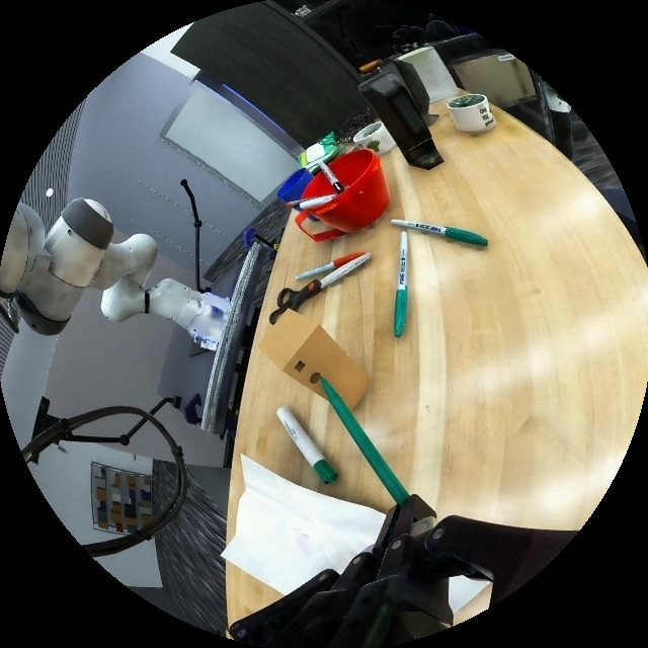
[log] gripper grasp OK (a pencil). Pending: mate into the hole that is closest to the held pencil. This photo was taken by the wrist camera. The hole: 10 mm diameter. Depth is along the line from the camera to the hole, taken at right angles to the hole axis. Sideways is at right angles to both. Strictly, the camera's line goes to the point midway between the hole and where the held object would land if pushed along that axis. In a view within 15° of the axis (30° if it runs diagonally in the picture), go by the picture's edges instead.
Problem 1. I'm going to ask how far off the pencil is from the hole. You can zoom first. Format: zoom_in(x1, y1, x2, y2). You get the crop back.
zoom_in(260, 330, 370, 440)
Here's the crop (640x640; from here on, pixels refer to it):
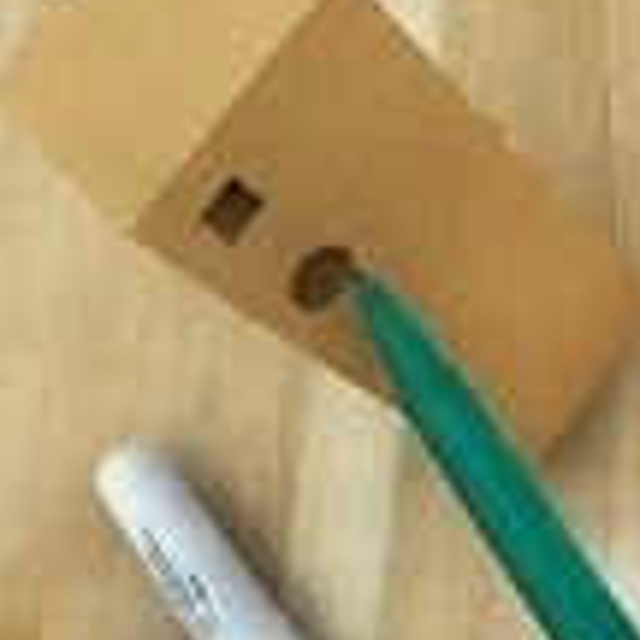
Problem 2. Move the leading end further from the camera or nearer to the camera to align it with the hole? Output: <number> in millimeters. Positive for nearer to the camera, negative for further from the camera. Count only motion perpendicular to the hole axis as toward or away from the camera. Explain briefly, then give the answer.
Leading end at (353, 270), hole at (322, 278)
Gap along the axis ≈ 2.8 mm
Pushed straight in, it lands at (341, 260)
Its miss has a component of 3.6 px further from the camera
Scale that way ≈ 5.11 px/mm
Offset = 3.6 / 5.11 = 0.7 mm
Final answer: 0.7
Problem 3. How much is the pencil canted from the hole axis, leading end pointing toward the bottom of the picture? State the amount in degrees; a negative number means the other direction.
-16
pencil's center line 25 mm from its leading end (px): (442, 408)
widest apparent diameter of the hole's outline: 76 px
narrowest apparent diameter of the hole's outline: 51 px
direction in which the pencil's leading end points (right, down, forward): [-0.43, -0.51, 0.74]
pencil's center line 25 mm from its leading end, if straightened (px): (479, 365)
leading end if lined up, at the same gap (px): (334, 288)
